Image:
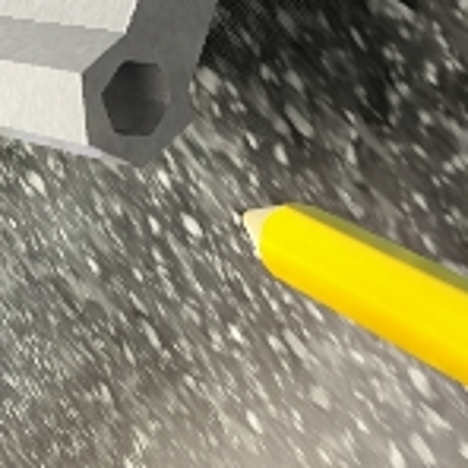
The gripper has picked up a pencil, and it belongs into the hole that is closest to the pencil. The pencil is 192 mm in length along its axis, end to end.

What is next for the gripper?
Swing the pencil's tail end 5° toward the top of the picture and 11° away from the viewer, pivoting on its leading end. Move the pencil 9.2 mm toward the top of the picture and 1.0 mm away from the viewer. Then guide it straight in.
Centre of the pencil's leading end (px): (239, 212)
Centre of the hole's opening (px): (136, 98)
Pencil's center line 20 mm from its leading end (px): (321, 254)
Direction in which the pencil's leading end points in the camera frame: [-0.31, -0.08, 0.95]
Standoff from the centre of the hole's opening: 25.0 mm
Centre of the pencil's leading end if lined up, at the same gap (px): (266, 122)
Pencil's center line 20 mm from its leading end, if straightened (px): (362, 243)
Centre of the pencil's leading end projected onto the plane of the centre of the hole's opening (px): (110, 179)
